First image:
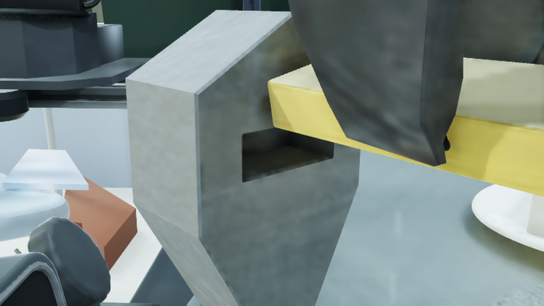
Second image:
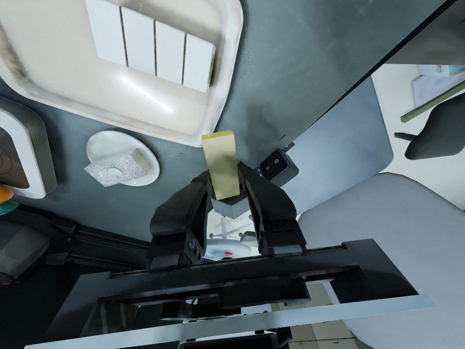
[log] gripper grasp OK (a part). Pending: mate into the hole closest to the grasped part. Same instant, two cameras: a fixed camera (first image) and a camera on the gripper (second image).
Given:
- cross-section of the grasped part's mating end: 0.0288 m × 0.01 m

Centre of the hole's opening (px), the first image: [291, 147]
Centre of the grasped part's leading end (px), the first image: [314, 84]
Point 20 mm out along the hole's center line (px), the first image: [361, 166]
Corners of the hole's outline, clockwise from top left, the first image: [241, 134], [335, 115], [333, 158], [242, 183]
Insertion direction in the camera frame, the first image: [-0.68, -0.20, 0.71]
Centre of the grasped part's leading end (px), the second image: [227, 194]
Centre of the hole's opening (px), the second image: [230, 187]
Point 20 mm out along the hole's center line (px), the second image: [229, 175]
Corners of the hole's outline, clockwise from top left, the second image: [219, 185], [241, 183], [242, 189], [219, 191]
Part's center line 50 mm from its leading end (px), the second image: [221, 160]
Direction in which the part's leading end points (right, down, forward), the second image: [0.10, 0.77, 0.63]
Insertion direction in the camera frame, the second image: [0.10, 0.77, 0.63]
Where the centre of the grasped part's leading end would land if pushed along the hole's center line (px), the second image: [227, 195]
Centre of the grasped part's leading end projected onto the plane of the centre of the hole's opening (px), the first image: [306, 83]
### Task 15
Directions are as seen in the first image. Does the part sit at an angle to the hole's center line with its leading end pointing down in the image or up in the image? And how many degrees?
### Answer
Up, 1 degree
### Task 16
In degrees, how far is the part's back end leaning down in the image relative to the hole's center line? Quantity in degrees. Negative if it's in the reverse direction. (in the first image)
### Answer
1
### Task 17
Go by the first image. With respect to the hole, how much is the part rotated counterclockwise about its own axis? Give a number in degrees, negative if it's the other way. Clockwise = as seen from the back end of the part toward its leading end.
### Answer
12
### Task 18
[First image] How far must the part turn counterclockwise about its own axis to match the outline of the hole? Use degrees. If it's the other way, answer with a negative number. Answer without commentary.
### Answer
-12
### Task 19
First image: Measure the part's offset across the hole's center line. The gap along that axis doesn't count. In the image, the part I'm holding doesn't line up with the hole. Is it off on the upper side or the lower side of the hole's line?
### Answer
upper
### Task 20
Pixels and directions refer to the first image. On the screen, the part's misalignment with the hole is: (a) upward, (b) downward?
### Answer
(a) upward
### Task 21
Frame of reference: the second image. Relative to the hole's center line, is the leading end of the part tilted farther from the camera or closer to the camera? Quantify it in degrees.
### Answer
Closer, 1 degree
